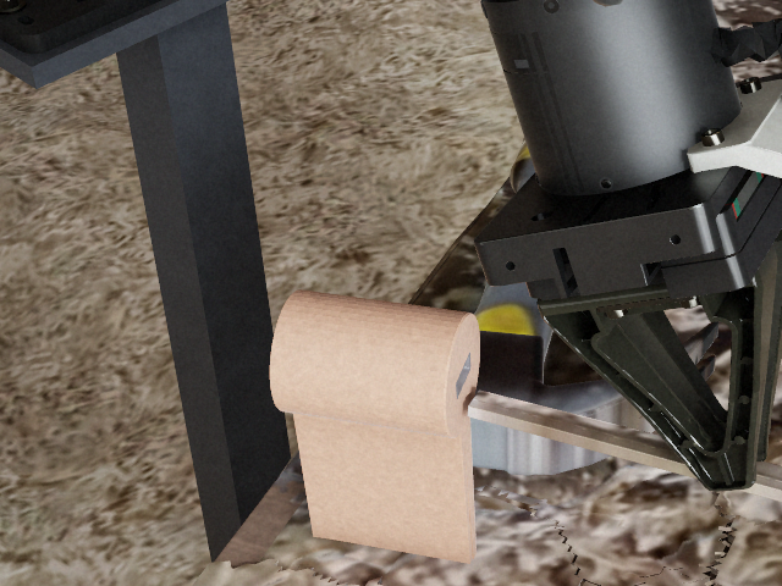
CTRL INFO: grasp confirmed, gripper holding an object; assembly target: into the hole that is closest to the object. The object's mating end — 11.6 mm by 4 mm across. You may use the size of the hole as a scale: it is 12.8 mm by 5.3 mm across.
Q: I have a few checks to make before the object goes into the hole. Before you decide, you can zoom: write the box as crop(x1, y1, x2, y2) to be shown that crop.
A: crop(410, 300, 600, 490)
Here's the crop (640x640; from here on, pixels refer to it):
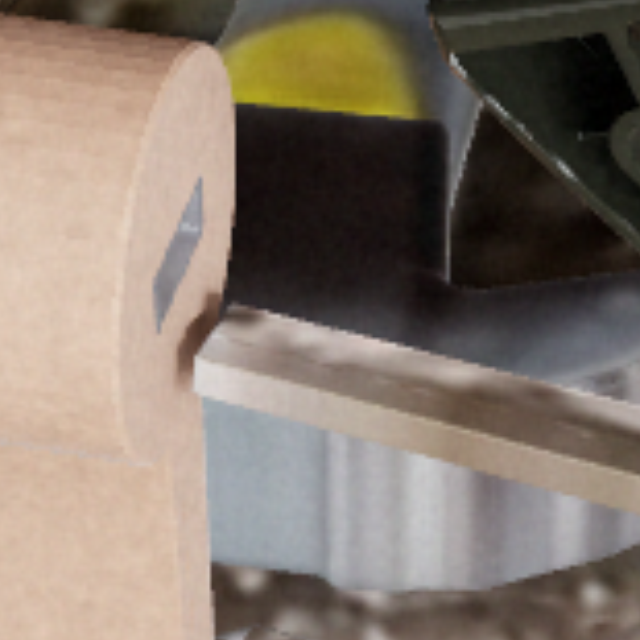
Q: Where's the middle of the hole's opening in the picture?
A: (179, 254)
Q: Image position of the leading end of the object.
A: (207, 346)
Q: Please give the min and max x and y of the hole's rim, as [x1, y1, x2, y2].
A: [157, 186, 200, 323]
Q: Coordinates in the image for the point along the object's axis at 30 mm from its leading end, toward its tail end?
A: (526, 429)
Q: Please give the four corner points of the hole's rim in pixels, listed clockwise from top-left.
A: (197, 186), (200, 232), (160, 323), (157, 277)
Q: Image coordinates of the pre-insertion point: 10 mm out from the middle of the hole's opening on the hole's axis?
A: (288, 270)
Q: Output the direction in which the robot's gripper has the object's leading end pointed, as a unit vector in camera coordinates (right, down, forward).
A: [-0.91, -0.22, 0.34]
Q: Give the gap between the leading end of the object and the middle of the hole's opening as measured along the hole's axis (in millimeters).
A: 2.3 mm
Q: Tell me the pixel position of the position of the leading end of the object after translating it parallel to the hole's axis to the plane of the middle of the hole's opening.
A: (182, 342)
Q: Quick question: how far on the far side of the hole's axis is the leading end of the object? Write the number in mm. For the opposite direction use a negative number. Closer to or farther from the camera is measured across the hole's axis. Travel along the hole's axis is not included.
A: 5.8
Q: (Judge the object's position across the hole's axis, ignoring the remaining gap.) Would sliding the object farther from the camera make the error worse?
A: Yes
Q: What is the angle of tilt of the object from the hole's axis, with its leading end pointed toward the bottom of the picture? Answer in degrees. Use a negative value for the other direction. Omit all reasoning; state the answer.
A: -6
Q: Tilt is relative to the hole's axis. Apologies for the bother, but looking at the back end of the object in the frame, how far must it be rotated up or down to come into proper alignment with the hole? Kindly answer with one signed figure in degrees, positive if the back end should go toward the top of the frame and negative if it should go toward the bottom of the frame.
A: +6°
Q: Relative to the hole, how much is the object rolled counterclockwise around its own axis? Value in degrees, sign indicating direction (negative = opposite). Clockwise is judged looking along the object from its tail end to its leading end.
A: -12
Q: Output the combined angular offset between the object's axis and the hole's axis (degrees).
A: 7°
